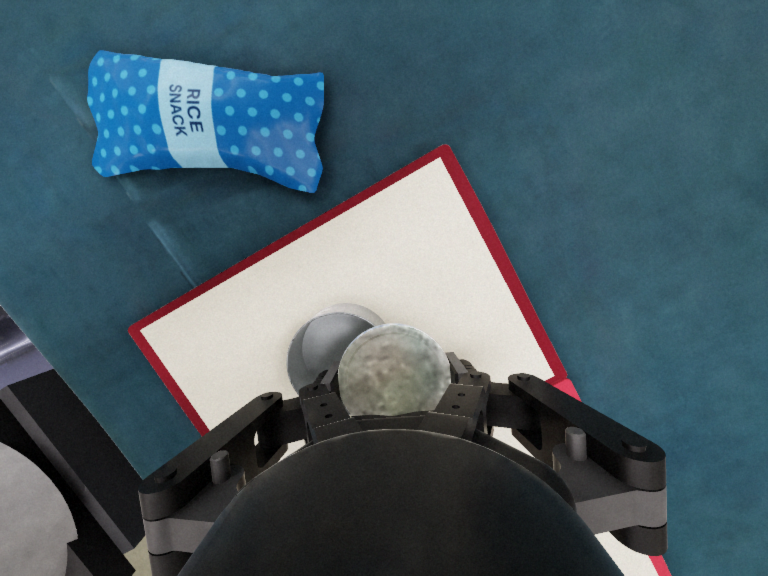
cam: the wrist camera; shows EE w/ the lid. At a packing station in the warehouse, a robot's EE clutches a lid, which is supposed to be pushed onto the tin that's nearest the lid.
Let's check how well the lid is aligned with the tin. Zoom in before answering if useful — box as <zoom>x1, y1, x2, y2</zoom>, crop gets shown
<zoom>170, 160, 580, 570</zoom>
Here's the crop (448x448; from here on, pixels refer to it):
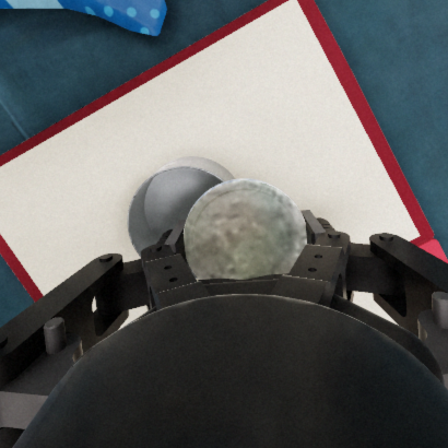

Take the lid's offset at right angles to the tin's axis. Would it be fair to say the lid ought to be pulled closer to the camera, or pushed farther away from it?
pulled

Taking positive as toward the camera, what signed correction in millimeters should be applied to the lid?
+1 mm

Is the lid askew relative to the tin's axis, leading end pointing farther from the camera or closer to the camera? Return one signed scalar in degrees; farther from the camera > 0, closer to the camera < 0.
+1.5

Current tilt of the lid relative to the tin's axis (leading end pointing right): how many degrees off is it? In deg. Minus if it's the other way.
+0.7

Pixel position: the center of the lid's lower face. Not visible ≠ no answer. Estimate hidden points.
(245, 238)

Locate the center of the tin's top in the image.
(185, 224)

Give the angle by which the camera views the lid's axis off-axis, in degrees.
23.3

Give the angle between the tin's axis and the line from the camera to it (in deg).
24.2

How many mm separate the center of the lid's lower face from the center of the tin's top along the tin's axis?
3 mm

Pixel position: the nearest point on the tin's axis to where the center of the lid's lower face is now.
(184, 226)

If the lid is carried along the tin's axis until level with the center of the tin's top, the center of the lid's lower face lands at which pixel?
(245, 236)
